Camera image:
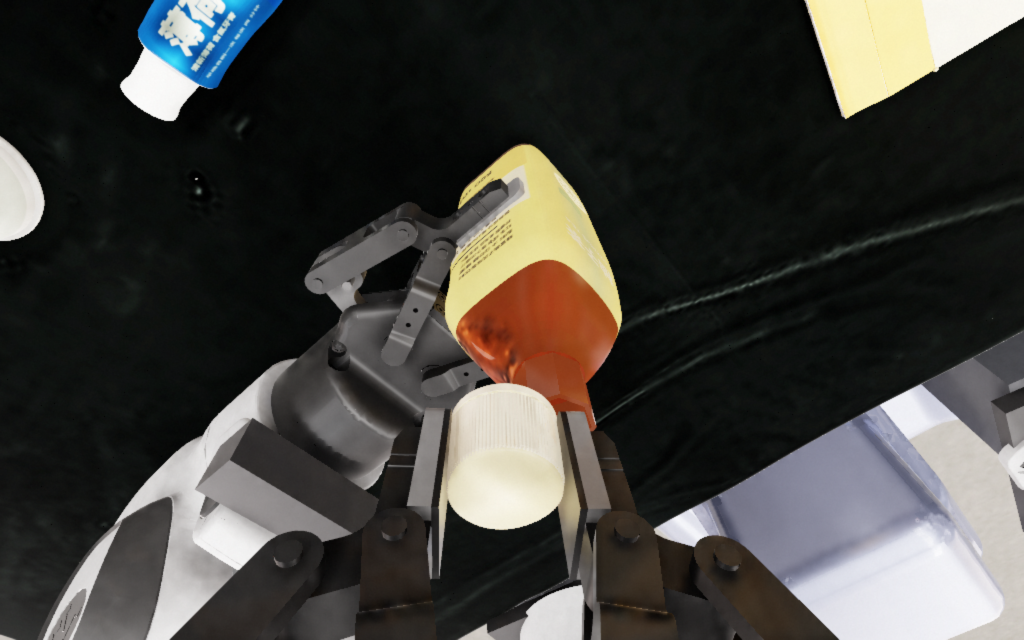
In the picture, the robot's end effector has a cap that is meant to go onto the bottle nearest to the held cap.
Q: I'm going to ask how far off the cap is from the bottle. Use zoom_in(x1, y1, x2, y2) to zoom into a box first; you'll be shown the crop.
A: zoom_in(320, 330, 620, 630)
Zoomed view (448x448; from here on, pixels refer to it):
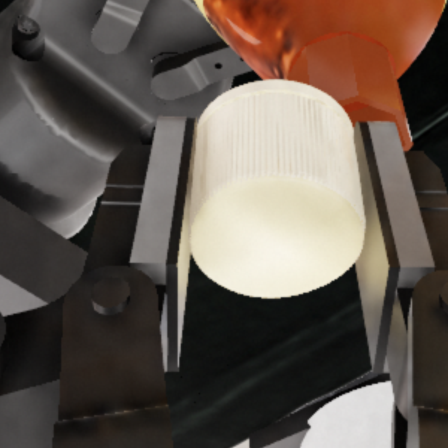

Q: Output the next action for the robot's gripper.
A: Move the cap 14.9 mm to the right and 6.6 mm further from the camera. Then guide it straight on.
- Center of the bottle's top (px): [352, 144]
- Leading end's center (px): [275, 140]
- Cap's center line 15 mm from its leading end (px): [277, 197]
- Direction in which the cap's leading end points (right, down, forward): [-0.03, -0.51, 0.86]
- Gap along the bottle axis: 3.8 mm
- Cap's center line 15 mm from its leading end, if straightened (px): [278, 198]
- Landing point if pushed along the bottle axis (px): [274, 127]
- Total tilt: 1°
